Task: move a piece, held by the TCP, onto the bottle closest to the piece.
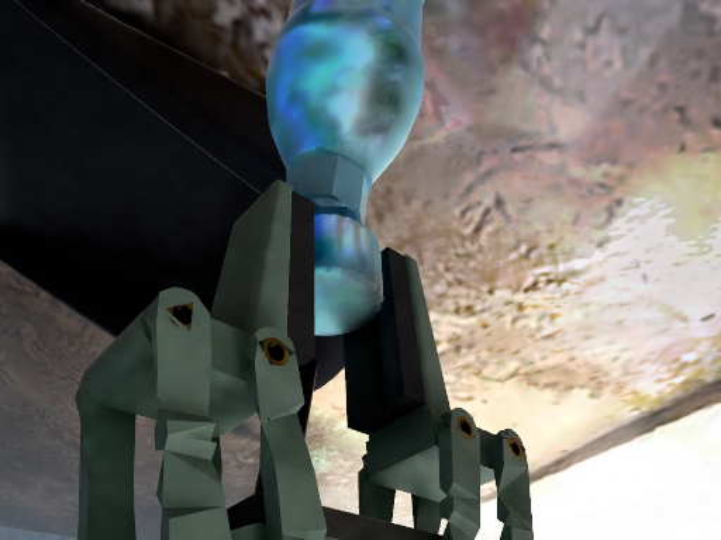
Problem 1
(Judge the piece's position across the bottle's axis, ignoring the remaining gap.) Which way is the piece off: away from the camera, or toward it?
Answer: toward
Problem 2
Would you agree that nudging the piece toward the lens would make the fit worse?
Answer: Yes
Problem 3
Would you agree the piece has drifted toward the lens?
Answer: Yes
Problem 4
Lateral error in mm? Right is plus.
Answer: 3 mm
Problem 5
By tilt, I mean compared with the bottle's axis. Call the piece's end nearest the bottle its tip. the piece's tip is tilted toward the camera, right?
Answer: no
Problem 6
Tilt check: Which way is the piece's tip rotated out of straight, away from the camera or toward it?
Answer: The tip is rotated 7° away from the camera.
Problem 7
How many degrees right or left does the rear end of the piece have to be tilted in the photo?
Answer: 7° left.
